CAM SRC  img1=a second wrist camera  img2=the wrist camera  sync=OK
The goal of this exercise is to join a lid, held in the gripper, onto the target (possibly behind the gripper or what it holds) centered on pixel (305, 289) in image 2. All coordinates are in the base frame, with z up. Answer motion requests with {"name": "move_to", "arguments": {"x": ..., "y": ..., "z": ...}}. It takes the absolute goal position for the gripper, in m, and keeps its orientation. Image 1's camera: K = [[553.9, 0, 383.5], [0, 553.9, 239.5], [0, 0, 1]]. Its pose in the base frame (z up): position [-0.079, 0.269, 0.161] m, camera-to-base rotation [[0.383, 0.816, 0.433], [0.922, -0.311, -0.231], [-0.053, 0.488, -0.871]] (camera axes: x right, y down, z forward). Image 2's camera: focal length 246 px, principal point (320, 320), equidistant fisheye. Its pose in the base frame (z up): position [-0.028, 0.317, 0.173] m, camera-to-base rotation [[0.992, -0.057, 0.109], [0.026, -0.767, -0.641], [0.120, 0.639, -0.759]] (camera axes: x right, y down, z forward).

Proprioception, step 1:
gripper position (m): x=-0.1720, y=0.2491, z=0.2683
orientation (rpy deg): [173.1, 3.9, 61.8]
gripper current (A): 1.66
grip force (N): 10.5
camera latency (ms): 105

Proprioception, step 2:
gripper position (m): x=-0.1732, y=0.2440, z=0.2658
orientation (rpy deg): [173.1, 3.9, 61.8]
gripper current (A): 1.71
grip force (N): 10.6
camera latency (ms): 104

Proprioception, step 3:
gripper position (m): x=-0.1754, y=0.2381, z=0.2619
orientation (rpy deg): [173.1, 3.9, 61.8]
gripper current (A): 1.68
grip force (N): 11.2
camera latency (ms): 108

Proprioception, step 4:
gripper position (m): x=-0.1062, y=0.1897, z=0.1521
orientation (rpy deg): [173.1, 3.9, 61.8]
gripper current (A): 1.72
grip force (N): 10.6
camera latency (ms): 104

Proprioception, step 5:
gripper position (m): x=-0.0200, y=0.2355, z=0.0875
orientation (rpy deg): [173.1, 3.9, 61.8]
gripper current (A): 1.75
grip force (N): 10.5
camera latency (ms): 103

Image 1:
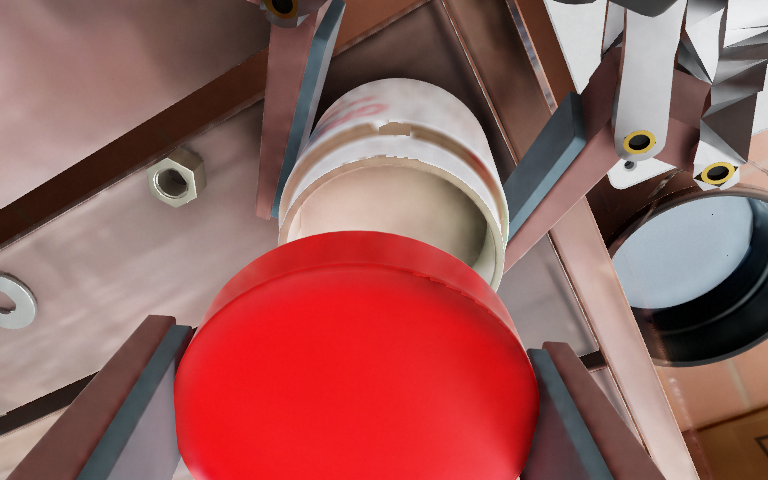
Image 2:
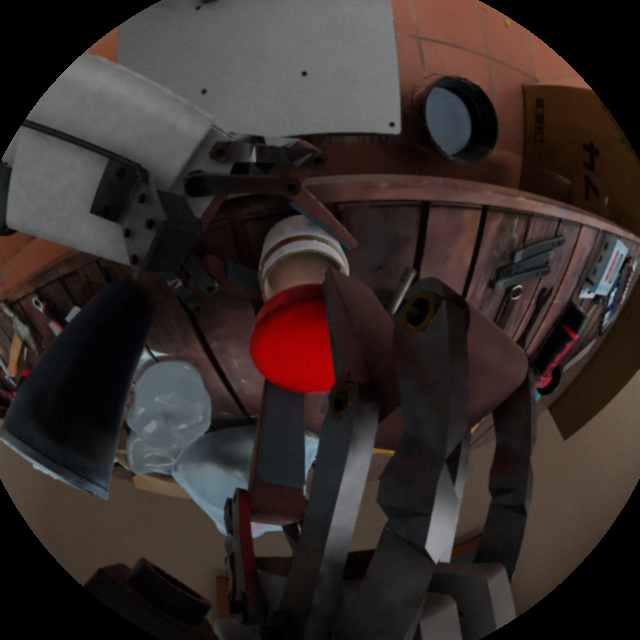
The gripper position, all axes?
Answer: x=-0.0200, y=0.2355, z=0.0875
